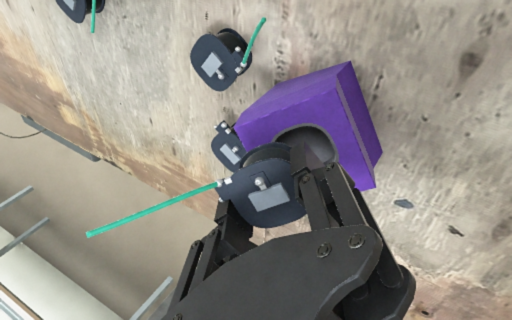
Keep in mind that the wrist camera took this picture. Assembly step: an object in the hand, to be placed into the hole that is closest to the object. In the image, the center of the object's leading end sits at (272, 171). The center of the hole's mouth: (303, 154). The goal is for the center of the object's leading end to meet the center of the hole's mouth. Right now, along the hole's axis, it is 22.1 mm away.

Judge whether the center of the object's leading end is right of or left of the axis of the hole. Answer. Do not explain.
left
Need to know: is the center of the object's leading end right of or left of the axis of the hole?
left
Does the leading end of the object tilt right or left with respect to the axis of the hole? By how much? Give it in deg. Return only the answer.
left, 4°
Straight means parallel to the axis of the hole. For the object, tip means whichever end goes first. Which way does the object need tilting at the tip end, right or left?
Right
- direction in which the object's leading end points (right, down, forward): [0.12, -0.49, 0.86]
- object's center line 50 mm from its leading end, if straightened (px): (252, 239)
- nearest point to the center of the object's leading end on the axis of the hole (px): (300, 176)
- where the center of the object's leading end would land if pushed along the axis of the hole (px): (279, 150)
